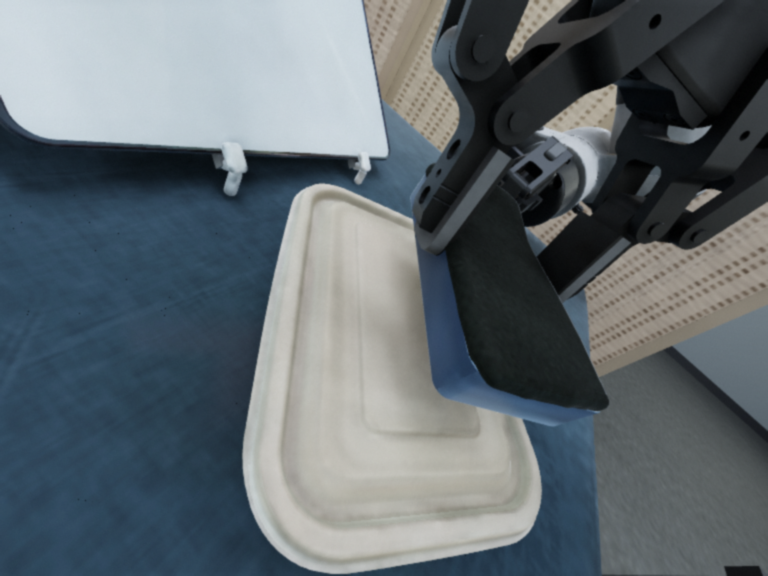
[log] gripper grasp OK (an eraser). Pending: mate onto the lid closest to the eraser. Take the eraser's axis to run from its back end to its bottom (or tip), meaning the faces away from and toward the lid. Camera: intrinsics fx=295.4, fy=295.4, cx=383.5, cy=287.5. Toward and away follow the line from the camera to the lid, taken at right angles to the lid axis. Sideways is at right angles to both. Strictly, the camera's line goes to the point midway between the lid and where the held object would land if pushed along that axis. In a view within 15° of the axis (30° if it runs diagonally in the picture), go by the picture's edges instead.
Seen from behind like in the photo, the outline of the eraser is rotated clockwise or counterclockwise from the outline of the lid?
clockwise
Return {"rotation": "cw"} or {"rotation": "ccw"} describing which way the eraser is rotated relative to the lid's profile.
{"rotation": "cw"}
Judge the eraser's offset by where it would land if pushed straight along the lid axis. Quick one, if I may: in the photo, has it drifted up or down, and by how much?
Down, 10.5 mm
